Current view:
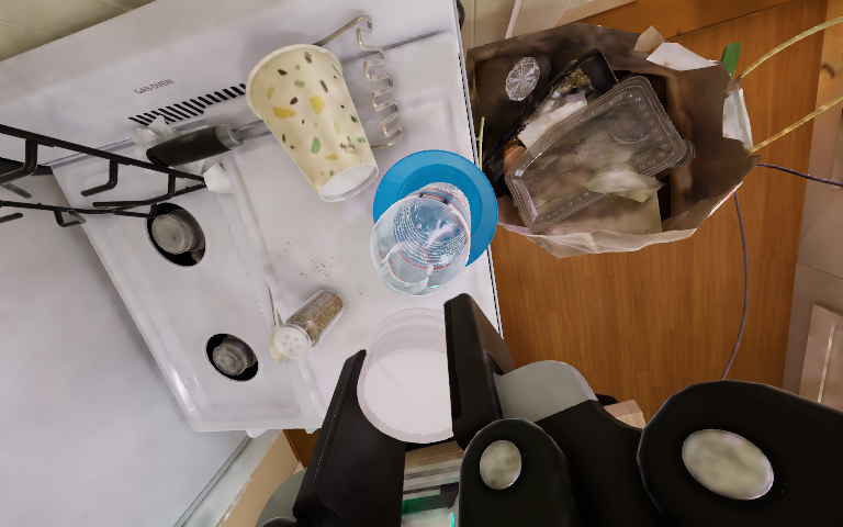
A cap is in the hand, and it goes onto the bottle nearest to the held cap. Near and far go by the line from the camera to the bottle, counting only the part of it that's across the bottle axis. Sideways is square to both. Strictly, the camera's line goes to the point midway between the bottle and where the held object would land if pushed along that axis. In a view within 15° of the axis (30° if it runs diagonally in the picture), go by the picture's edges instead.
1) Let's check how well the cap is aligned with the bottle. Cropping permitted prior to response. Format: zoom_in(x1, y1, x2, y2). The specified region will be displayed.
zoom_in(300, 230, 540, 470)
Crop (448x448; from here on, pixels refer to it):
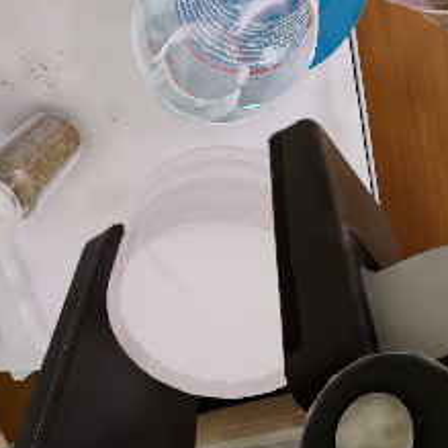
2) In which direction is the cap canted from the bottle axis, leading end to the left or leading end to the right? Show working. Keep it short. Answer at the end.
Leading end at (227, 235)
10 mm back along its center line: (222, 287)
If it were straight, that would be at (214, 285)
The difference has a component of 8.3 px to the right
At about 8.2 px/mm, that's 8.3 / 8.2 = 1.0 mm
Its tail end leans asin(1.0 / 10) = 6° that way, so its leading end points to the left
Final answer: Left
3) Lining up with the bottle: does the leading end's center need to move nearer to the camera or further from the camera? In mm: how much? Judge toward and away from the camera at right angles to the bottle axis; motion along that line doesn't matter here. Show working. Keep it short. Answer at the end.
Leading end at (227, 235), bottle at (195, 82)
Gap along the axis ≈ 71.0 mm
Pushed straight on, it lands at (270, 66)
Its miss has a component of 44.1 px nearer to the camera
Scale that way ≈ 3.58 px/mm
Offset = 44.1 / 3.58 = 12.3 mm
Final answer: 12.3 mm further
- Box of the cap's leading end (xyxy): [126, 145, 330, 315]
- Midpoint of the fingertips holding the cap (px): (235, 228)
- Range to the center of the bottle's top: 15.0 cm
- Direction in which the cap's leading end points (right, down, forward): [0.06, -0.35, 0.93]
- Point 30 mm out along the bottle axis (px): (166, 132)
